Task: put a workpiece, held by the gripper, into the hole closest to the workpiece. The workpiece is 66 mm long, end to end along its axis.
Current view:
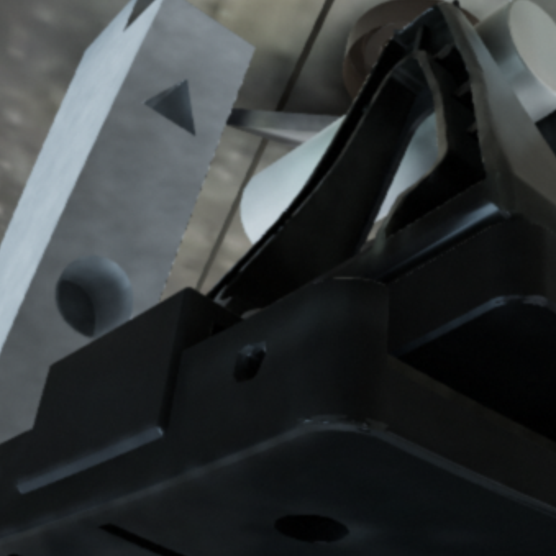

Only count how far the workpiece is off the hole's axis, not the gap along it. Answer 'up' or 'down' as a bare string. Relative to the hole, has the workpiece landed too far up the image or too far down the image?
down
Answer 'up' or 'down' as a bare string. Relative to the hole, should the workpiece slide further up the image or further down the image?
up
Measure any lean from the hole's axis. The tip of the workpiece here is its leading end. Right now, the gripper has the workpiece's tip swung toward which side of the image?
Left
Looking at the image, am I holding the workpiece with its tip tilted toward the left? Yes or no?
Yes
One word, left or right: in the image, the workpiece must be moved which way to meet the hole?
left
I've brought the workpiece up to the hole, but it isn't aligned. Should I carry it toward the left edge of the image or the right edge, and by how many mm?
The left edge, 6 mm
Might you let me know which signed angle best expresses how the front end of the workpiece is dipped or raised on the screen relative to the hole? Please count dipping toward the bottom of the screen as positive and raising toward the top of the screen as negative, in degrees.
+9.5°
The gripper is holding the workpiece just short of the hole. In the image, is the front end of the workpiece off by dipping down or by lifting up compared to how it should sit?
down
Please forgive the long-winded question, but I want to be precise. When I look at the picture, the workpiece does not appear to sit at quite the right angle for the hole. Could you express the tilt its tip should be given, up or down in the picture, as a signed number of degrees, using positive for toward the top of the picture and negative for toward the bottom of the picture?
+9.5°
